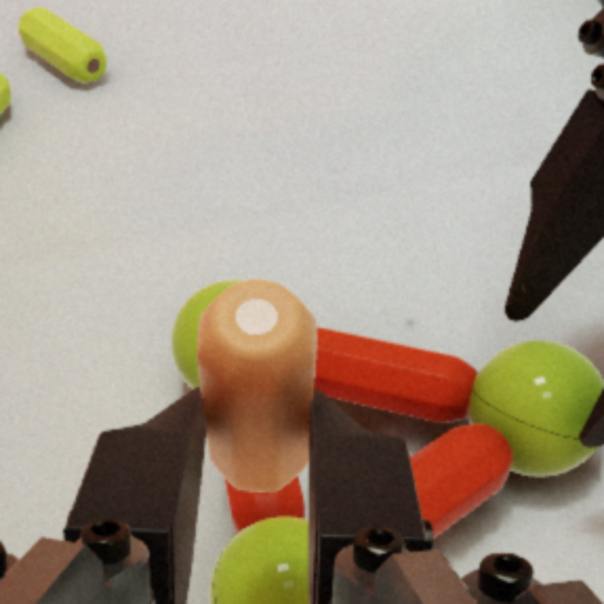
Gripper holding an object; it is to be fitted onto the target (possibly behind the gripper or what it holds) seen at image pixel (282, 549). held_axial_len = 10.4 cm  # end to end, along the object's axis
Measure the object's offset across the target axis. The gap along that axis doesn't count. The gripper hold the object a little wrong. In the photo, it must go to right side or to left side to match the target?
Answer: Right side
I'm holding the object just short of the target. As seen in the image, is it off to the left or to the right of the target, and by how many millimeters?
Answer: To the left, 3.7 mm
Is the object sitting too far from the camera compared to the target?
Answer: Yes
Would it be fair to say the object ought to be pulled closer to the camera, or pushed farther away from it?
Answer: pulled
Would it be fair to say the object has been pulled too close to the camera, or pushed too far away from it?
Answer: pushed
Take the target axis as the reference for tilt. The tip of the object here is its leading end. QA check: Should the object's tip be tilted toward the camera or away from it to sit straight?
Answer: The tip should be tilted 17° toward the camera.
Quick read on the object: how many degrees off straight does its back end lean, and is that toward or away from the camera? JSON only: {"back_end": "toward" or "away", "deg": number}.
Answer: {"back_end": "toward", "deg": 17}
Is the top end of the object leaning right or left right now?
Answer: Right
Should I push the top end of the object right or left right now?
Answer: Left
